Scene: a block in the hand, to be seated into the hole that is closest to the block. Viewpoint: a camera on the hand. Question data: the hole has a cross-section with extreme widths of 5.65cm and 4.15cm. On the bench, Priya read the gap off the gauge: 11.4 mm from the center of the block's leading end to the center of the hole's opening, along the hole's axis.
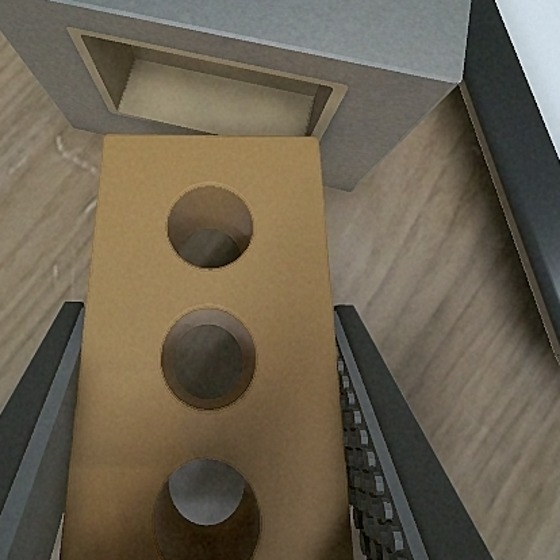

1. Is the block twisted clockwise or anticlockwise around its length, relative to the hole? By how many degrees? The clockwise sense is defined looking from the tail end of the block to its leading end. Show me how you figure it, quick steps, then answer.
Across its leading end, its midline runs from (116, 162) to (304, 165)
Matched to the hole, that would run from (116, 163) to (305, 164)
So it's rolled about 1° clockwise
So: 1 degree clockwise

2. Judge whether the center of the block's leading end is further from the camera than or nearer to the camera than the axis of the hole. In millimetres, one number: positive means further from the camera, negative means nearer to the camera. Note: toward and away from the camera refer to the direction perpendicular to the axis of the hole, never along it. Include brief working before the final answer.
Leading end at (210, 164), hole at (206, 101)
Gap along the axis ≈ 11.4 mm
Pushed straight in, it lands at (220, 127)
Its miss has a component of 20.7 px further from the camera
Scale that way ≈ 1.46 px/mm
Offset = 20.7 / 1.46 = 14.2 mm
So: 14.2

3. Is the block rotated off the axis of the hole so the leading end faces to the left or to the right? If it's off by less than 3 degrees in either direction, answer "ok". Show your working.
Leading end at (210, 164)
50 mm back along its center line: (208, 357)
If it were straight, that would be at (160, 350)
The difference has a component of 46.0 px to the right
At about 4.12 px/mm, that's 46.0 / 4.12 = 11.2 mm
Its tail end leans asin(11.2 / 50) = 13° that way, so its leading end points to the left
So: left

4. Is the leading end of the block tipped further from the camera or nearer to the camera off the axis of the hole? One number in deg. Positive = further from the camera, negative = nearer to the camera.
7
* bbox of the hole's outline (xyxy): [79, 33, 334, 153]
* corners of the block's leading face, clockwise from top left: (103, 132), (319, 134), (293, 188), (126, 186)
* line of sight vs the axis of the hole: 66 degrees
